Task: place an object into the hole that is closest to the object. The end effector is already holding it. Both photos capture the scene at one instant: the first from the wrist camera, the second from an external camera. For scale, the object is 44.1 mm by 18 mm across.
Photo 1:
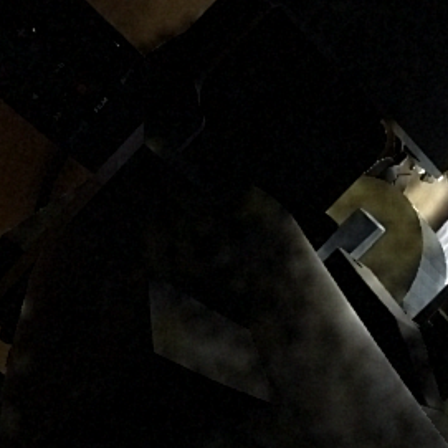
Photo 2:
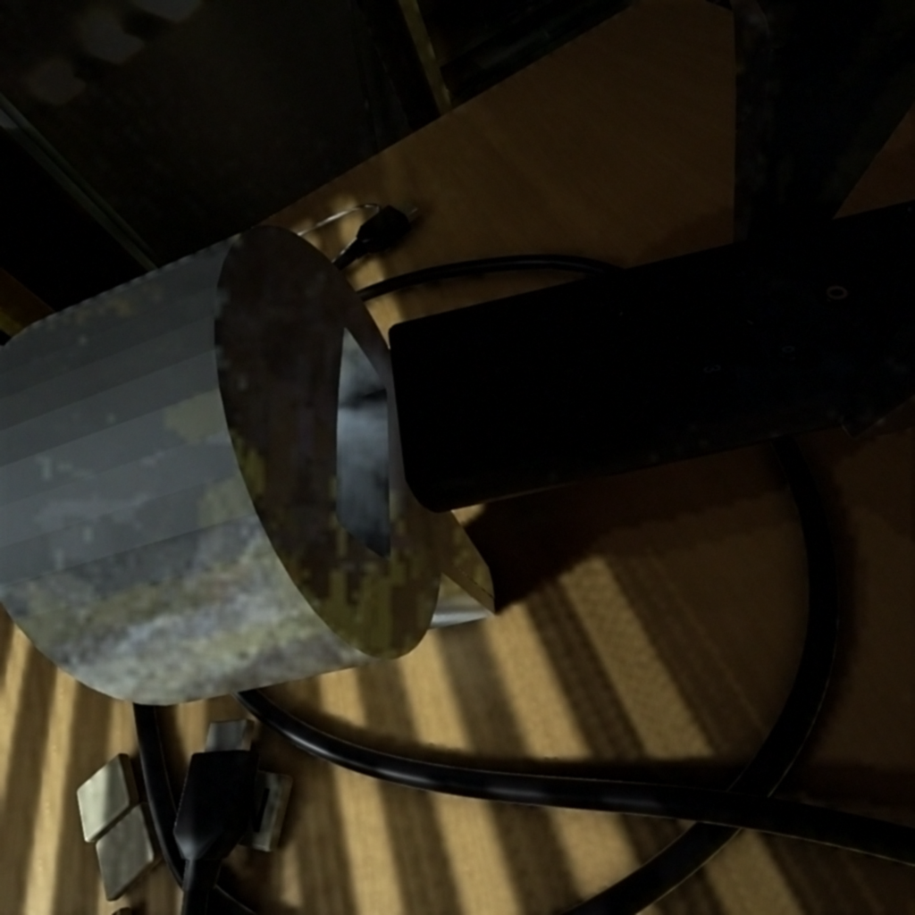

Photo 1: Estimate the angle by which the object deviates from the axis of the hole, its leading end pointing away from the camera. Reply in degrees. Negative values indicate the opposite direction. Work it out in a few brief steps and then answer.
If it were straight, the object would be seen about 36° from end-on
It's seen about 46° from end-on
Its back end leans 46 - 36 = 10° farther from the camera, so its leading end points closer to the camera
So: -10
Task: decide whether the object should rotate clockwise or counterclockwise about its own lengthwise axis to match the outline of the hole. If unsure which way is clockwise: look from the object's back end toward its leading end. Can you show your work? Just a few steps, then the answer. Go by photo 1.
Across its leading end, its midline runs from [270, 283] to [332, 218]
Matched to the hole, that would run from [269, 280] to [334, 220]
So it's rolled about 5° counterclockwise
So: clockwise
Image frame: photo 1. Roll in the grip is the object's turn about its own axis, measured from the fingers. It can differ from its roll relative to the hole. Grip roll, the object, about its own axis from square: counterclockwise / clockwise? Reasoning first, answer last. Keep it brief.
Across its leading end, its midline runs from [270, 283] to [332, 218]
Square in the fingers, that would run from [269, 280] to [334, 220]
So it's rolled about 5° counterclockwise
So: counterclockwise
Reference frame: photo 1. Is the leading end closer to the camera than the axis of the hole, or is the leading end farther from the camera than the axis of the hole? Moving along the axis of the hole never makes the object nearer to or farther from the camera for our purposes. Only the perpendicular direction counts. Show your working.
Photo 1: leading end at [301, 251], hole at [336, 252]
Photo 2: leading end at [404, 419], hole at [365, 438]
Let g be the gap along the axis, d the offset away from photo 1's camera, and s the offset downward in photo 1
s ≈ 9.3 mm
In photo 1 it looks 13.6 mm out along the axis: 0.54 g + 0.84 d - 0.03 s = 13.6
In photo 2 it looks 9.6 mm out along the axis: 0.93 g + 0.32 d + 0.17 s = 9.6
Solving: g = 3.8 mm, d = 14.1 mm
So: farther
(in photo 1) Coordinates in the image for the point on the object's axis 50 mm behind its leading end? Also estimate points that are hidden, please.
[229, 200]
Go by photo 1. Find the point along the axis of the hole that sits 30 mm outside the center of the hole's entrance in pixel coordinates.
[305, 229]
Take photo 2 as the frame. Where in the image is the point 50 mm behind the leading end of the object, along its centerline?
[624, 368]
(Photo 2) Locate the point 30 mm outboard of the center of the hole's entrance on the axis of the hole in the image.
[511, 392]
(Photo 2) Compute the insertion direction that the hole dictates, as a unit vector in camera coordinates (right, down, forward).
[-0.94, 0.27, 0.22]
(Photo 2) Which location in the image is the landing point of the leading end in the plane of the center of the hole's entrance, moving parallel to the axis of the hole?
[389, 423]
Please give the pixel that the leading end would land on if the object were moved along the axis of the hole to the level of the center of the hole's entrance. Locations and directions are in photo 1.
[305, 253]
